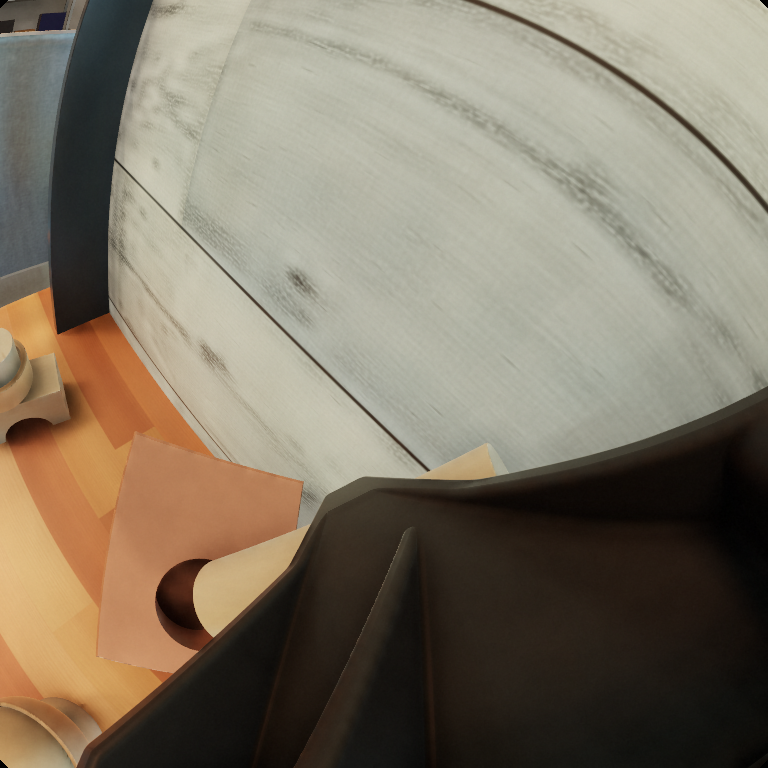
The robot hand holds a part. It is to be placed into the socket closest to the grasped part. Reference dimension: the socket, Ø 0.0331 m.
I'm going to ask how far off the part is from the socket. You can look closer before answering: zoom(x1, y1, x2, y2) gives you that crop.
zoom(70, 480, 330, 740)
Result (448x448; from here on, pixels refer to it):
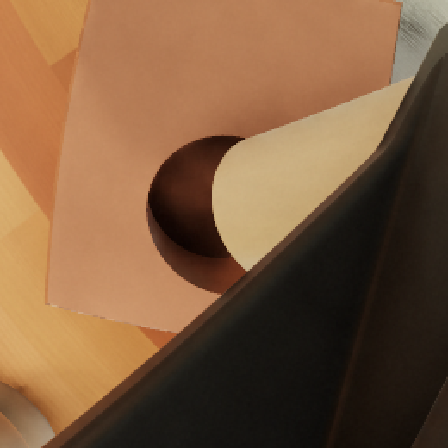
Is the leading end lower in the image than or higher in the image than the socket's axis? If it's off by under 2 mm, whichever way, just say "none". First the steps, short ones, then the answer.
Leading end at (277, 210), socket at (231, 217)
Gap along the axis ≈ 9.6 mm
Pushed straight in, it lands at (267, 200)
Its miss has a component of 19.1 px up in the image
Scale that way ≈ 4.84 px/mm
Offset = 19.1 / 4.84 = 3.9 mm
Answer: higher
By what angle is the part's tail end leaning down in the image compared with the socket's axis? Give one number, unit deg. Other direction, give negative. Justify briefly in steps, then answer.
Leading end at (277, 210)
10 mm back along its center line: (311, 203)
If it were straight, that would be at (288, 222)
The difference has a component of 18.4 px up in the image
At about 5.52 px/mm, that's 18.4 / 5.52 = 3.3 mm
Its tail end leans asin(3.3 / 10) = 19° that way, so its leading end points down in the image
Answer: -19
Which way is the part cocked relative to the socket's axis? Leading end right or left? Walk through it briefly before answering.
Leading end at (277, 210)
10 mm back along its center line: (311, 203)
If it were straight, that would be at (288, 222)
The difference has a component of 25.3 px right
At about 5.69 px/mm, that's 25.3 / 5.69 = 4.4 mm
Its tail end leans asin(4.4 / 10) = 26° that way, so its leading end points left
Answer: left
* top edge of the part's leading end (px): (262, 136)
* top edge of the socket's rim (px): (232, 135)
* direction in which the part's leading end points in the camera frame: [-0.84, 0.48, 0.27]
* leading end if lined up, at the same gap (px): (238, 229)
